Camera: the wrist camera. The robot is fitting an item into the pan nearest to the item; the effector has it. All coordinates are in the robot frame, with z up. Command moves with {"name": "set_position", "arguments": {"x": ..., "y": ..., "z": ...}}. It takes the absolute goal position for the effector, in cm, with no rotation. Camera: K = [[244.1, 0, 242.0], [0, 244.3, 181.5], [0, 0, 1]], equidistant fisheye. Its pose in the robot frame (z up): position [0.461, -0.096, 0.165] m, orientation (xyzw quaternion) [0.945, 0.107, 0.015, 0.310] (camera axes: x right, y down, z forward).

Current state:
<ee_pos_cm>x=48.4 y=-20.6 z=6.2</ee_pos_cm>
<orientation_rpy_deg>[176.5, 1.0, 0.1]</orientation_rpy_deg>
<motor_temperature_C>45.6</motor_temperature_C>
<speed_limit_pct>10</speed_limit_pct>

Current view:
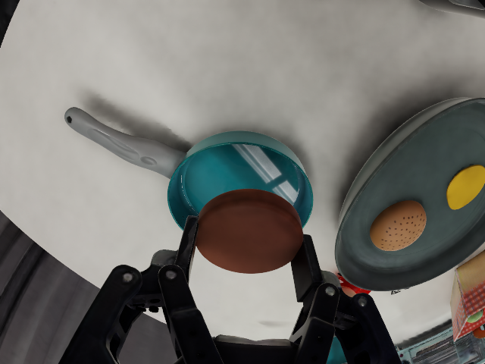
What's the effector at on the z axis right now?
6.2
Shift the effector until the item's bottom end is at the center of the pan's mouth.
{"name": "set_position", "arguments": {"x": 47.9, "y": -22.3, "z": 2.7}}
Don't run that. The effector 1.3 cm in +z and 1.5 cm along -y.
{"name": "set_position", "arguments": {"x": 48.4, "y": -22.1, "z": 7.5}}
